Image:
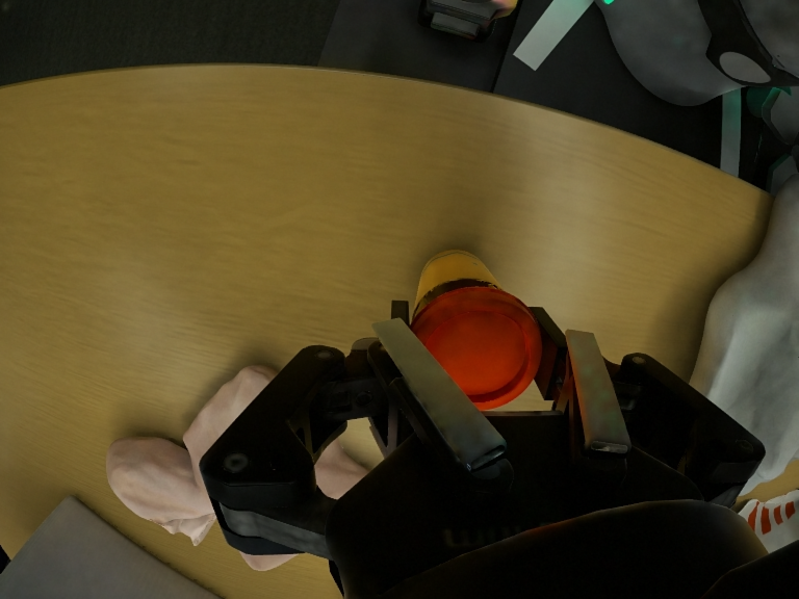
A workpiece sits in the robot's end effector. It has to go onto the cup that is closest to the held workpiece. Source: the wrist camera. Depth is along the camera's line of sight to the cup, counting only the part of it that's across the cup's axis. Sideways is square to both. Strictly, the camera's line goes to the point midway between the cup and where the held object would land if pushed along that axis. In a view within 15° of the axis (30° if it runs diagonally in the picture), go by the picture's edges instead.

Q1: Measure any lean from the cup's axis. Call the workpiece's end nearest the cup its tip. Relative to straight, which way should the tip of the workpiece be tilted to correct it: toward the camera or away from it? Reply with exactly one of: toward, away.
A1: away
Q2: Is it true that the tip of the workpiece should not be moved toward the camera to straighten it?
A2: Yes
